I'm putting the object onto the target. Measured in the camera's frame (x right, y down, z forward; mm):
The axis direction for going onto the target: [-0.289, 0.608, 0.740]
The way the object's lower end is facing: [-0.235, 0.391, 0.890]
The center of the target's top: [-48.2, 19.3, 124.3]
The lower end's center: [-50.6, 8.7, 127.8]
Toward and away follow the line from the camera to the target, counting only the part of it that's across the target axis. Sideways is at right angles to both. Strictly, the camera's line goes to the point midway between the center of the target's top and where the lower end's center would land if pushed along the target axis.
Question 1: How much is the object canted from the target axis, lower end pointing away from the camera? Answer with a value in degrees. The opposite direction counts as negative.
14.2
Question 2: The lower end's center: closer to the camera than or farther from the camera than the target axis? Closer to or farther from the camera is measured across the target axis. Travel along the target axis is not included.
Farther
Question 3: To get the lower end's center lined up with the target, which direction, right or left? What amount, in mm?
Right, 1 mm
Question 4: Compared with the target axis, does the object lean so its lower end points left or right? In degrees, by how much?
Right, 6.0°
